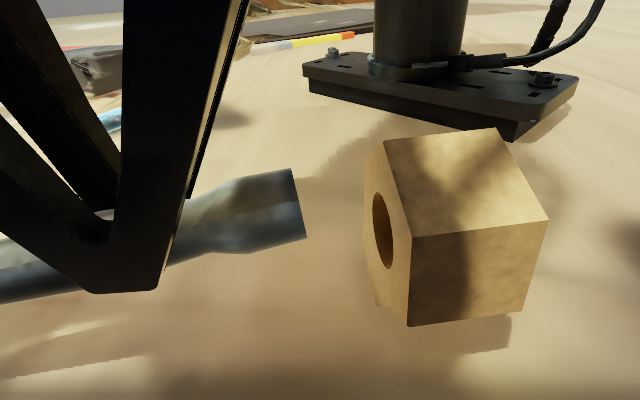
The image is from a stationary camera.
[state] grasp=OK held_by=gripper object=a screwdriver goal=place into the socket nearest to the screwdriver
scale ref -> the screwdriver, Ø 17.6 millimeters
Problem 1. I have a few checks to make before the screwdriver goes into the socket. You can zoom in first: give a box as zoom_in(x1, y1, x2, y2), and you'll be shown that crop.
zoom_in(130, 0, 450, 320)
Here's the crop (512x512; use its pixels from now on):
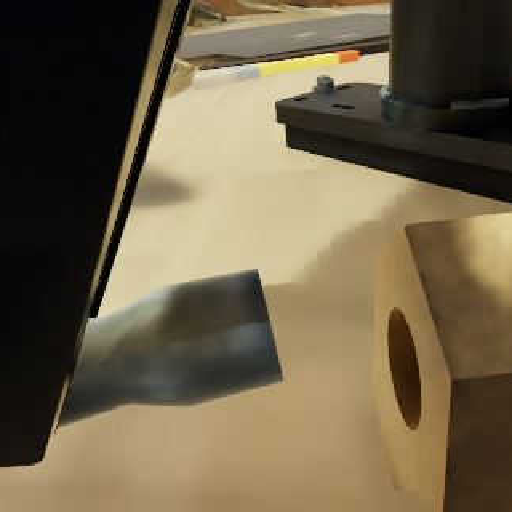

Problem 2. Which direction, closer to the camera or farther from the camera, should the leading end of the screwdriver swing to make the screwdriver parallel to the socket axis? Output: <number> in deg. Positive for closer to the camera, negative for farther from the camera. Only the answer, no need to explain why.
1

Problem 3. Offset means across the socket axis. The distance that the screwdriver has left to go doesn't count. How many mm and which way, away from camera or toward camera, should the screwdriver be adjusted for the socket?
5.4 mm away from the camera.

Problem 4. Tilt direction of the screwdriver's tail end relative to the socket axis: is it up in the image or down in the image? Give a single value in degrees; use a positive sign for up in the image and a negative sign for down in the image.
-6

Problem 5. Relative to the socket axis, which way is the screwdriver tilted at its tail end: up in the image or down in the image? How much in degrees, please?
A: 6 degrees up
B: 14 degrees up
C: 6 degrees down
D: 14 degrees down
C

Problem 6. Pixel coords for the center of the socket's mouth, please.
(402, 368)

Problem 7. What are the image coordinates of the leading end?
(270, 325)

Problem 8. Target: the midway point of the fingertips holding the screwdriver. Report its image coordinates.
(13, 412)

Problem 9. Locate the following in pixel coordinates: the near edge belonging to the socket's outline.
(419, 370)

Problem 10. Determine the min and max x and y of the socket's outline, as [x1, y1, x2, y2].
[387, 307, 421, 430]

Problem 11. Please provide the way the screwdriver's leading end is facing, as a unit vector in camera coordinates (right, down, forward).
[0.97, -0.23, 0.07]

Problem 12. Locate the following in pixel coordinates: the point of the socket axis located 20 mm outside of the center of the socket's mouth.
(275, 384)

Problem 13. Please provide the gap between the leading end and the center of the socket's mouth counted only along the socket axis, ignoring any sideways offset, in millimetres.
19.6 mm

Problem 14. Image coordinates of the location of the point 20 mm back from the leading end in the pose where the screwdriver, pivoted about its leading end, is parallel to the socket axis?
(131, 342)

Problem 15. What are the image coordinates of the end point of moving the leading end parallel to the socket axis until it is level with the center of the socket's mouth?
(403, 308)

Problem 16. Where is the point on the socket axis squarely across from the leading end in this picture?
(278, 384)
